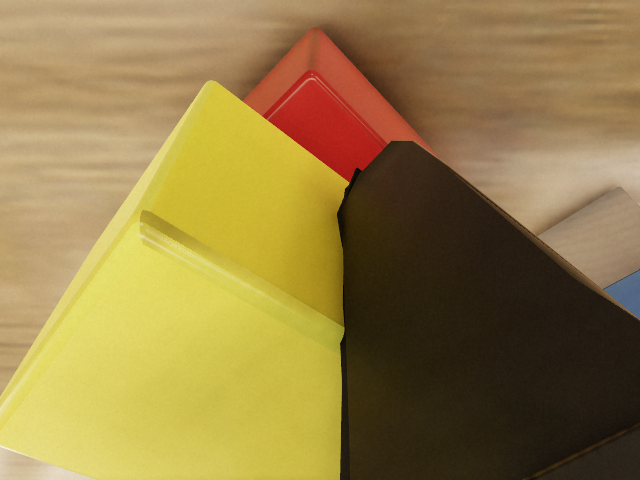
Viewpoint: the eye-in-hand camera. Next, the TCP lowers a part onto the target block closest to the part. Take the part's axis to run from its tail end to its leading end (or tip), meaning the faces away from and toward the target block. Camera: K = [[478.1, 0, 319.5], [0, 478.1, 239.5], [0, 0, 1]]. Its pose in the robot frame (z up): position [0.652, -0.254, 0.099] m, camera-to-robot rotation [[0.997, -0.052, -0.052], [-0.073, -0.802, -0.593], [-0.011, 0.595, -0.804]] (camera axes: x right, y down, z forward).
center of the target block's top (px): (367, 236)
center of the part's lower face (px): (335, 288)
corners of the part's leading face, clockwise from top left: (211, 73), (545, 325), (408, 414), (92, 247)
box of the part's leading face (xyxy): [92, 73, 545, 414]
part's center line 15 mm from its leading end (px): (340, 372)
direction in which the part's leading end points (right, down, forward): [-0.01, -0.58, 0.81]
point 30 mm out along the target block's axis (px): (381, 356)
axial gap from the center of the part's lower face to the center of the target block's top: 25 mm
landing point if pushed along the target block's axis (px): (333, 199)
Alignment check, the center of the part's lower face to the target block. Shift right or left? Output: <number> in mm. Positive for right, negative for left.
+6
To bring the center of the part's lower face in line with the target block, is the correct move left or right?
right
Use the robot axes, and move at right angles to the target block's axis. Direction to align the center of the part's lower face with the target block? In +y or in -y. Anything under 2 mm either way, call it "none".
-y
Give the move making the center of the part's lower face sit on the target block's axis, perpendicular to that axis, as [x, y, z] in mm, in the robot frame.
[6.2, -8.9, 0.0]
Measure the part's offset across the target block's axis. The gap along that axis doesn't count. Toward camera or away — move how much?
9 mm away from the camera.
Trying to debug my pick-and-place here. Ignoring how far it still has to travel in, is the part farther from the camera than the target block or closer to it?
Closer
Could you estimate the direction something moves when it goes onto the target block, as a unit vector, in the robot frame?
[0.00, 0.00, -1.00]
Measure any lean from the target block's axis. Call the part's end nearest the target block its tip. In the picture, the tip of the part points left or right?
left
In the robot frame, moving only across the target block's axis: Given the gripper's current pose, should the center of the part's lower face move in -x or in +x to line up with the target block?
+x
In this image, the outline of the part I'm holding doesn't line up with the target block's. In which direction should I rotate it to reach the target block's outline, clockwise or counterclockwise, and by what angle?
Clockwise, 6°.
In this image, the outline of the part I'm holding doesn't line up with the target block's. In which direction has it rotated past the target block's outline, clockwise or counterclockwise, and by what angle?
Counterclockwise, 6°.
